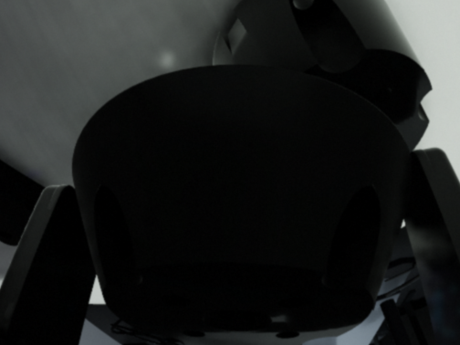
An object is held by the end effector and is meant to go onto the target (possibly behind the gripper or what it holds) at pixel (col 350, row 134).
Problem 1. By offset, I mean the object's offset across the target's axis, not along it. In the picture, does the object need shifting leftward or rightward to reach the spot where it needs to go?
It needs shifting rightward.

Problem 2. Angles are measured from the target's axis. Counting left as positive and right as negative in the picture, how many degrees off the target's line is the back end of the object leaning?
9°
